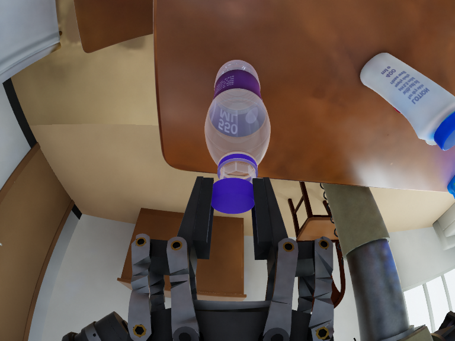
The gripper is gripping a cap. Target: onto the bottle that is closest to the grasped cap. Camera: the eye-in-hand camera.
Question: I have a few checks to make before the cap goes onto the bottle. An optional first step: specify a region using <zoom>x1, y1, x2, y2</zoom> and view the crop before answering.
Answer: <zoom>170, 140, 270, 240</zoom>
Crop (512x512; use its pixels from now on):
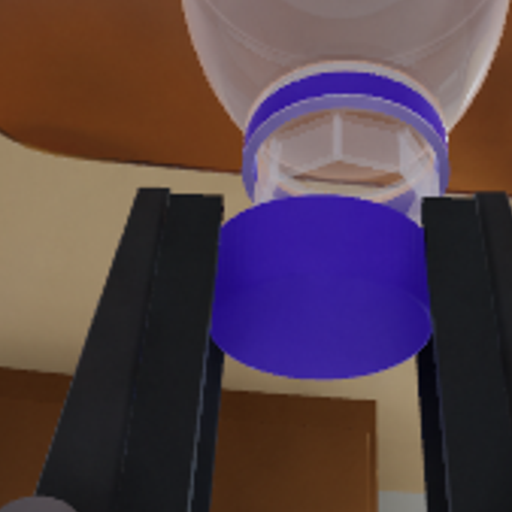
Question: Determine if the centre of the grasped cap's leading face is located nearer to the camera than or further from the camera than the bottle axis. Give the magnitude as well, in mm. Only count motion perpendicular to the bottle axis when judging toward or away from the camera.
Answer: further, 3.6 mm
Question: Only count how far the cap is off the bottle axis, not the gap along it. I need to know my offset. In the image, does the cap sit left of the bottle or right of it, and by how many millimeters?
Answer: Left of it, 3.4 mm
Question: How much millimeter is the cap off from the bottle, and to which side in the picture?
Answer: 3.4 mm to the left
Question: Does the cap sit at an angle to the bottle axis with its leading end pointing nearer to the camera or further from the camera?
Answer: nearer
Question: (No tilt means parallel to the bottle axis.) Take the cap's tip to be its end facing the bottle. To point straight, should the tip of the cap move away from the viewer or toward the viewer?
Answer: away
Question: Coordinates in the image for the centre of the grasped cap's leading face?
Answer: x=321, y=260
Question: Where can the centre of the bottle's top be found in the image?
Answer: x=345, y=220
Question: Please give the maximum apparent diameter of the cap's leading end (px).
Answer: 227 px
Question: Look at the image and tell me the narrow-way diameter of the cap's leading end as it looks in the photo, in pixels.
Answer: 124 px
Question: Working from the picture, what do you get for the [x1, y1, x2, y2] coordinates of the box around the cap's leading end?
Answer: [208, 192, 435, 317]
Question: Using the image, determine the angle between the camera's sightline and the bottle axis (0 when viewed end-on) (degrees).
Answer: 49 degrees
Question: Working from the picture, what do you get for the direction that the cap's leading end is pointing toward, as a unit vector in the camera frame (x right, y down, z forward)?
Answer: [0.02, -0.78, 0.62]
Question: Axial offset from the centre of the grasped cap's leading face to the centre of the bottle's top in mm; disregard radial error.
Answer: 4.7 mm
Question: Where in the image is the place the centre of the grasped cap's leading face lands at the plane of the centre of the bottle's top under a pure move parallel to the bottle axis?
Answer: x=321, y=236
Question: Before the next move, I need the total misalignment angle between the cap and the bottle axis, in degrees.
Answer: 6 degrees
